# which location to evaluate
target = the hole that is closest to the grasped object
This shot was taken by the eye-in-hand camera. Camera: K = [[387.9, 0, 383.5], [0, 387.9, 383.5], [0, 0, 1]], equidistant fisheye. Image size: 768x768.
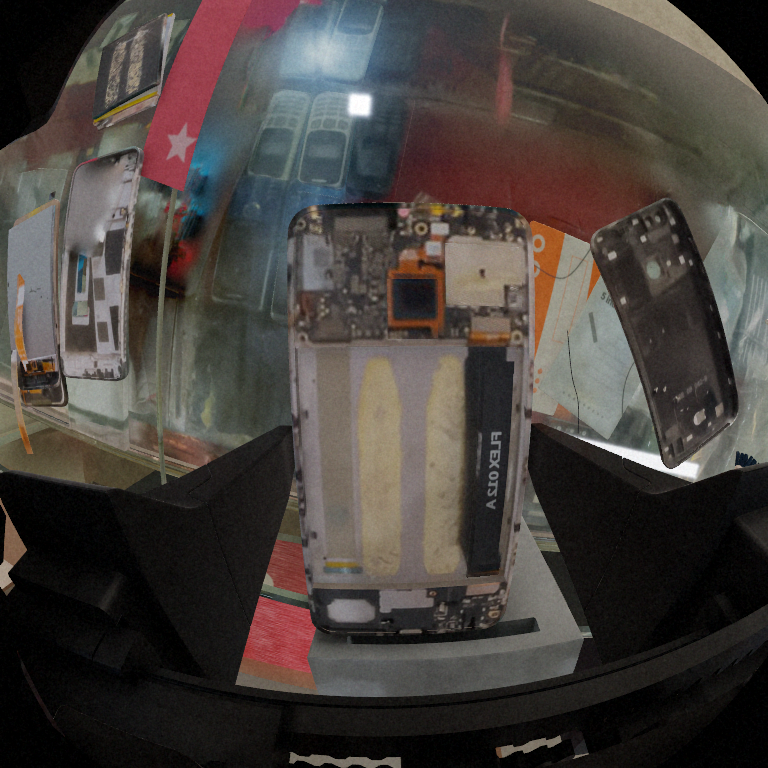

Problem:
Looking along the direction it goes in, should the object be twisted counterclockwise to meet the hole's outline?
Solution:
No.
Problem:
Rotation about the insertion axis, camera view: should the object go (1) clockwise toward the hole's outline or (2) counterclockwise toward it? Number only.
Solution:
1
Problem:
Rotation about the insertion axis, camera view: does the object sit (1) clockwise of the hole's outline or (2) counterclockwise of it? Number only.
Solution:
2
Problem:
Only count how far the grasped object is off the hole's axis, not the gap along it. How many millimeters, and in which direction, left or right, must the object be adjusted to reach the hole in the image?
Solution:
12.7 mm, right
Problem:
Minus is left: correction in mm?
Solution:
12.7 mm
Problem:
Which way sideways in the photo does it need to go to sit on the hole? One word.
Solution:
right
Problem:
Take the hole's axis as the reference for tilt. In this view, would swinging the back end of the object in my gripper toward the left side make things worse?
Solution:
No
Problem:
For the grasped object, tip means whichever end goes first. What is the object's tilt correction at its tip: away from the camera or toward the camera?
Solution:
The tip needs 2° away from the camera.
